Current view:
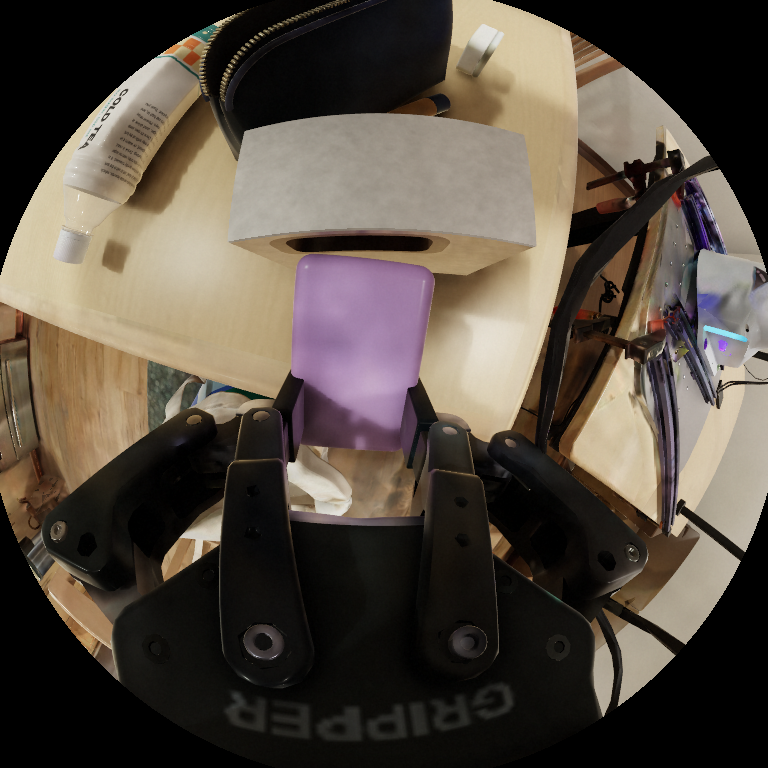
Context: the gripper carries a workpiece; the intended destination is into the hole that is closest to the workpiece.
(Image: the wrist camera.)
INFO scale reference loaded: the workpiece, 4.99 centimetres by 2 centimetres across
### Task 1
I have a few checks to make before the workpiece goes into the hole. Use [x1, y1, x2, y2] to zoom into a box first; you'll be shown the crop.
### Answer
[210, 210, 540, 540]
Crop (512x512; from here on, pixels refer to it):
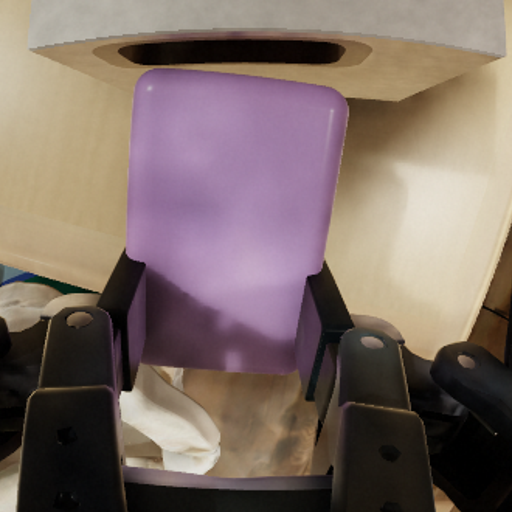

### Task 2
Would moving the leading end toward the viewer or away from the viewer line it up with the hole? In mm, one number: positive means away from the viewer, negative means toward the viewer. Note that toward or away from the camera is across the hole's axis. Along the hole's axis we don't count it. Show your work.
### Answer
Leading end at (244, 75), hole at (231, 52)
Gap along the axis ≈ 5.8 mm
Pushed straight in, it lands at (245, 52)
Its miss has a component of 0.0 px away from the viewer
Scale that way ≈ 1.03 px/mm
Offset = 0.0 / 1.03 = 0.0 mm
=> 0.0

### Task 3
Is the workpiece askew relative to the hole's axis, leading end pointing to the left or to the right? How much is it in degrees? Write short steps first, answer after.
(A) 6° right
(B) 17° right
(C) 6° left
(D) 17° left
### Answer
Leading end at (244, 75)
50 mm back along its center line: (222, 271)
If it were straight, that would be at (242, 281)
The difference has a component of 19.4 px to the left
At about 3.91 px/mm, that's 19.4 / 3.91 = 5.0 mm
Its tail end leans asin(5.0 / 50) = 6° that way, so its leading end points to the right
=> A

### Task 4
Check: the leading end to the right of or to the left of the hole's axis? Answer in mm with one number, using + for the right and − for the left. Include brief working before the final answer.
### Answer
Leading end at (244, 75), hole at (231, 52)
Gap along the axis ≈ 5.8 mm
Pushed straight in, it lands at (245, 52)
Its miss has a component of 13.5 px to the right
Scale that way ≈ 4.25 px/mm
Offset = 13.5 / 4.25 = 3.2 mm
=> 3.2

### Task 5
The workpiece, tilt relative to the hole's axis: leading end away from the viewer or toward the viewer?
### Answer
toward

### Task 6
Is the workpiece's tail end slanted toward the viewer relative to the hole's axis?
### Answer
no

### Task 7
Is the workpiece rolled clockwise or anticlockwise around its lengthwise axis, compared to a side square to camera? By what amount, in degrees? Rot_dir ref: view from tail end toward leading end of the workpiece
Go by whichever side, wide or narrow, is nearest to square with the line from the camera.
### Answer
1° clockwise

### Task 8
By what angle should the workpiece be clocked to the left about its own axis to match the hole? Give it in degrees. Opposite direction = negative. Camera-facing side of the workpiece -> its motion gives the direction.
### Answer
6

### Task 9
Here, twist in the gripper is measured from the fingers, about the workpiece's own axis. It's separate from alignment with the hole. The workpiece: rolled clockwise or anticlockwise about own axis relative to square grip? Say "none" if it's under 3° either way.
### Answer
none

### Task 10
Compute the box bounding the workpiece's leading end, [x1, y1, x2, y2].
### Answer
[141, 65, 347, 89]

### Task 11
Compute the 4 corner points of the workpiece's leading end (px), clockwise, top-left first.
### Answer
(141, 65), (347, 88), (331, 89), (154, 69)

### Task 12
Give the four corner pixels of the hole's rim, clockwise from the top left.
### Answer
(109, 47), (351, 43), (335, 65), (138, 67)

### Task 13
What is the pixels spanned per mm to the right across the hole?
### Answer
4.2

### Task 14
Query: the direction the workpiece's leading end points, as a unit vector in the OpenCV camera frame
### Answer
[0.13, -0.92, -0.38]

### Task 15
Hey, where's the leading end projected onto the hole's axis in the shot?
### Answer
(230, 75)
